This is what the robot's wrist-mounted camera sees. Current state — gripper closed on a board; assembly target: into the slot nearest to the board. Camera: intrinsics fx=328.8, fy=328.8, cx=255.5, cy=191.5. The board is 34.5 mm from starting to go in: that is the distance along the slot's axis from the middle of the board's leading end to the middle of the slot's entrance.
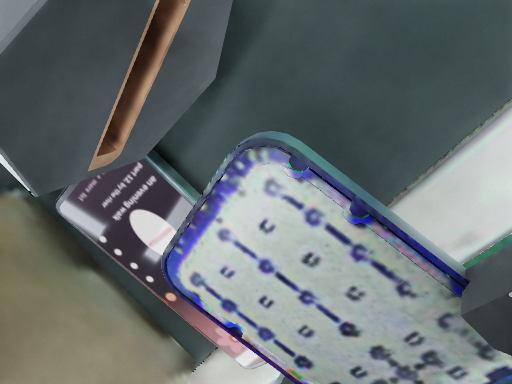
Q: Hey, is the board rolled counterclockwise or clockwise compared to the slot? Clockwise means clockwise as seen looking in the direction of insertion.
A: clockwise
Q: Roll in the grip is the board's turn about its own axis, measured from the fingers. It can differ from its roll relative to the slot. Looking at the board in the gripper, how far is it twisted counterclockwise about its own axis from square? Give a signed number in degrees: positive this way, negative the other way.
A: -8
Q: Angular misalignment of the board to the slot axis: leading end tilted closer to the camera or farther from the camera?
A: closer
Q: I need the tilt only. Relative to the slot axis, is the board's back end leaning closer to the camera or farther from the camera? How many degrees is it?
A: farther, 6°
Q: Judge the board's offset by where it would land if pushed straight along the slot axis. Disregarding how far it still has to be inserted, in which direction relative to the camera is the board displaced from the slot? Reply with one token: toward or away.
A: toward
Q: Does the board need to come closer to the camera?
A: No.
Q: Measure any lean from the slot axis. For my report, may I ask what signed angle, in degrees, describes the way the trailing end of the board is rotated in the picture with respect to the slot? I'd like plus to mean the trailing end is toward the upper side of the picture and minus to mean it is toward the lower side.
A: +6°
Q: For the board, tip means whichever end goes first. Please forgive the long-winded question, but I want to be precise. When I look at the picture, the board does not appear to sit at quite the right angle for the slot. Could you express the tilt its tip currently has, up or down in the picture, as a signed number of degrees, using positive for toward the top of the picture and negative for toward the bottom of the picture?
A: -6°
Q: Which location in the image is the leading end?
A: (198, 201)
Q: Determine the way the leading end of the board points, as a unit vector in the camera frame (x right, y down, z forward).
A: [-0.80, -0.60, -0.02]
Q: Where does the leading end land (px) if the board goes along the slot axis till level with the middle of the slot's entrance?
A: (91, 101)
